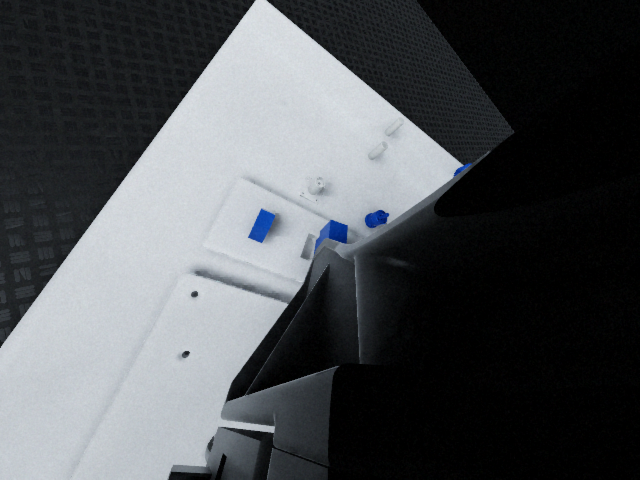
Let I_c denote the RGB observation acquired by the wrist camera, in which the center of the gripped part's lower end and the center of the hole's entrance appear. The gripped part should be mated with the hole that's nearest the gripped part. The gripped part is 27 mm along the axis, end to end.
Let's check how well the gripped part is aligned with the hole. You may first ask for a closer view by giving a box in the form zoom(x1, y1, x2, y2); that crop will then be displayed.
zoom(260, 200, 360, 300)
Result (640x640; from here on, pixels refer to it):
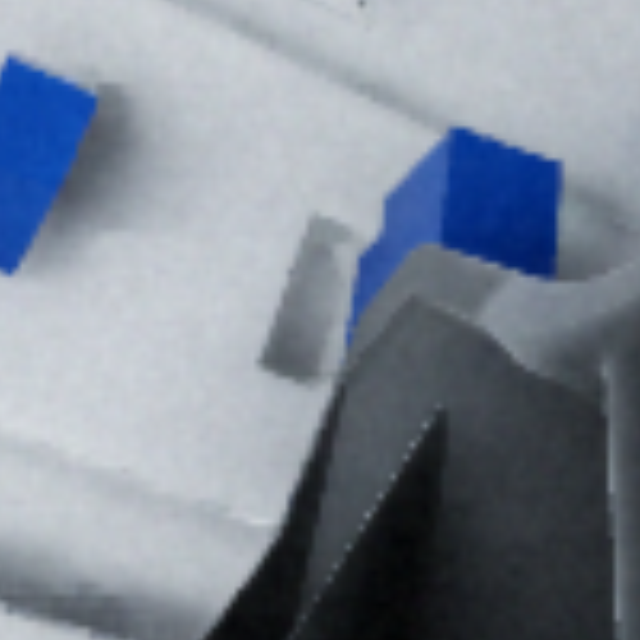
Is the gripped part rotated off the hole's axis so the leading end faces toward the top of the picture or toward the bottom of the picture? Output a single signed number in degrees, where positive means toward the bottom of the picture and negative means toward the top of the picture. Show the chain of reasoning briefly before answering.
Leading end at (383, 335)
20 mm back along its center line: (466, 269)
If it were straight, that would be at (469, 316)
The difference has a component of 46.4 px toward the top of the picture
At about 10.61 px/mm, that's 46.4 / 10.61 = 4.4 mm
Its rear end leans asin(4.4 / 20) = 13° that way, so its leading end points toward the bottom of the picture
Answer: 13
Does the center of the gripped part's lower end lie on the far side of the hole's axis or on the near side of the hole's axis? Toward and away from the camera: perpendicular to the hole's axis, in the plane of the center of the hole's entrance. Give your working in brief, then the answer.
Leading end at (383, 335), hole at (326, 304)
Gap along the axis ≈ 4.9 mm
Pushed straight in, it lands at (365, 339)
Its miss has a component of 28.3 px to the far side
Scale that way ≈ 8.24 px/mm
Offset = 28.3 / 8.24 = 3.4 mm
Answer: Far side
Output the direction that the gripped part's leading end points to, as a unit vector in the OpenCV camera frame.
[-0.39, 0.37, 0.84]
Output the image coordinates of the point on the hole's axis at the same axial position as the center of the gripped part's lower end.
(343, 299)
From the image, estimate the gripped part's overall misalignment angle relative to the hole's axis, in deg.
13
